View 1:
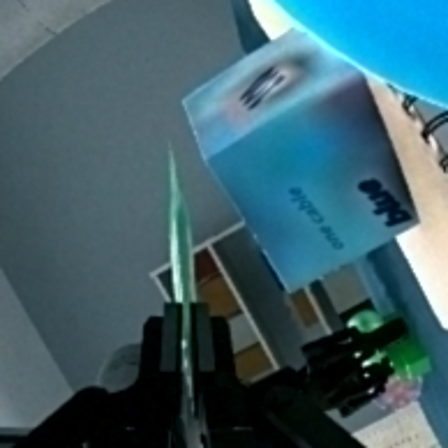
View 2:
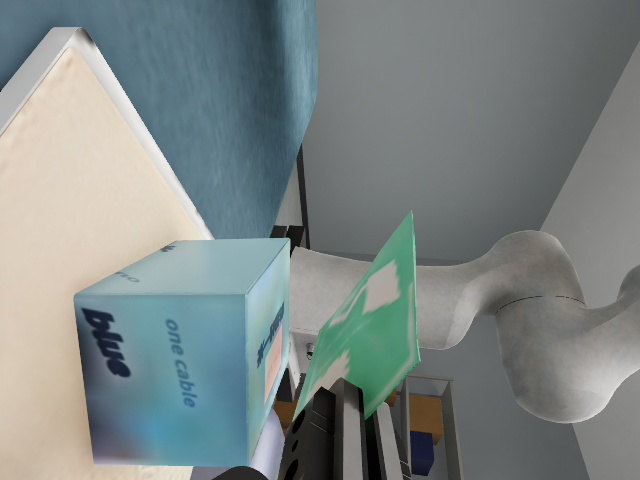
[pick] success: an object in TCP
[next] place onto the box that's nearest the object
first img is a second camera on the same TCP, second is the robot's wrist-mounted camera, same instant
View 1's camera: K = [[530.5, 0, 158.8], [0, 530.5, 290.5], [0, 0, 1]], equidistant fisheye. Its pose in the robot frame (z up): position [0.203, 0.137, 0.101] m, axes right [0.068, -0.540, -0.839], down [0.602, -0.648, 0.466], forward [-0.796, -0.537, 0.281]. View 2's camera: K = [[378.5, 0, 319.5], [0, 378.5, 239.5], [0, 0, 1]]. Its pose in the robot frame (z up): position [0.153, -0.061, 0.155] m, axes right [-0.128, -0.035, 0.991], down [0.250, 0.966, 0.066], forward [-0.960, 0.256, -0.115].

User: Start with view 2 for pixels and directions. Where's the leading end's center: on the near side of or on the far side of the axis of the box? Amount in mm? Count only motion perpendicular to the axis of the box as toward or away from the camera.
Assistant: 16.7 mm to the near side
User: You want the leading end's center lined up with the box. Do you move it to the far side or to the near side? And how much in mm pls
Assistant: 16.7 mm to the far side
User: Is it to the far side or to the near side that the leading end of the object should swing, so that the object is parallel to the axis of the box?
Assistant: far side
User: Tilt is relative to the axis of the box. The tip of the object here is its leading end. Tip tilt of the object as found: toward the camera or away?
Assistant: As found, the tip is tilted 16° toward the camera.
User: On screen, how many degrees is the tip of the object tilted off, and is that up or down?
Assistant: 23°, up
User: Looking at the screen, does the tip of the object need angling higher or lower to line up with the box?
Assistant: Lower
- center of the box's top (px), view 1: (234, 191)
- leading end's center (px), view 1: (192, 258)
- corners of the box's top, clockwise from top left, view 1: (180, 97), (253, 211), (291, 299), (203, 159)
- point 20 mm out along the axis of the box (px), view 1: (194, 214)
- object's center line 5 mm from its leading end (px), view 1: (181, 259)
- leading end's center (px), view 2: (336, 332)
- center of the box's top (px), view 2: (273, 335)
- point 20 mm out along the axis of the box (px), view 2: (316, 339)
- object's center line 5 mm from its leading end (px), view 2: (346, 338)
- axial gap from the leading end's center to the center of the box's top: 29.7 mm
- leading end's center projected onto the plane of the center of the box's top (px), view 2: (265, 326)
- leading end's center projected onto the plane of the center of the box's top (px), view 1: (252, 224)
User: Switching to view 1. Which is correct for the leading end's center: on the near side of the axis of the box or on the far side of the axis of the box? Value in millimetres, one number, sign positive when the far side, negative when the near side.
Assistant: -5.2
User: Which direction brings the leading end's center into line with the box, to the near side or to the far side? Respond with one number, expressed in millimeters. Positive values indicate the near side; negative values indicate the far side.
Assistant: -5.2
